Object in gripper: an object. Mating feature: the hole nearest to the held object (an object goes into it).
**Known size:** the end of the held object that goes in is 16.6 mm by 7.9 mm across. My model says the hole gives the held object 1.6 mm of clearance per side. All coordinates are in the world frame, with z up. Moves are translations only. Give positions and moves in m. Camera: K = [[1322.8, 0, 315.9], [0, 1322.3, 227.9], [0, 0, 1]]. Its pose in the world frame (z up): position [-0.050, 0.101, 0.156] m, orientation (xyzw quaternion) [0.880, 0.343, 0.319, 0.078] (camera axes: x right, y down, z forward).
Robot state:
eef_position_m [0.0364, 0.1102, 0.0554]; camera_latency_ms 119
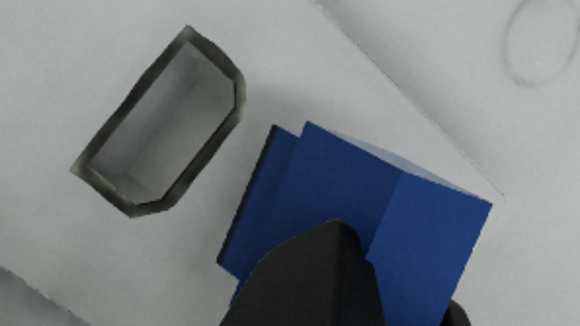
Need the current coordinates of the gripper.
[0.0364, 0.1102, 0.0554]
